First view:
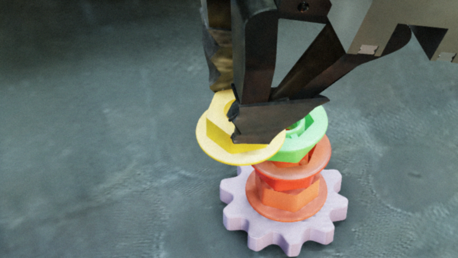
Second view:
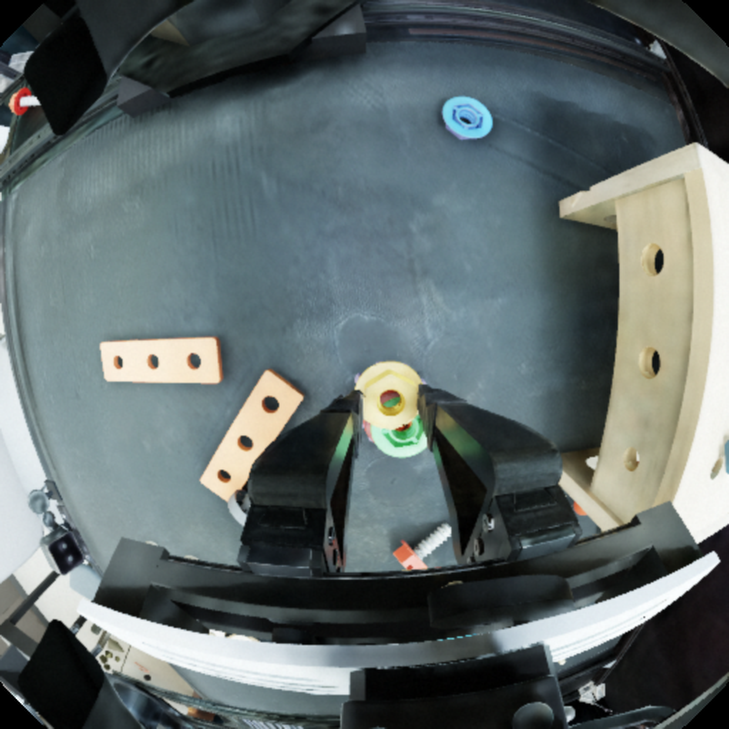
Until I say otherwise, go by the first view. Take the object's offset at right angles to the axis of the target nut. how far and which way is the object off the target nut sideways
16.8 mm left
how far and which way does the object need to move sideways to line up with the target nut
16.8 mm right
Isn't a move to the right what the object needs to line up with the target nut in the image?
Yes
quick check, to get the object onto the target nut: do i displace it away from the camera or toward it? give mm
away from the camera, 12.9 mm
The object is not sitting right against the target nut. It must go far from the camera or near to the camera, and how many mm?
Far from the camera, by 12.9 mm.
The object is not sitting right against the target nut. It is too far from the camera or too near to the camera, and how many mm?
Too near to the camera, by 12.9 mm.
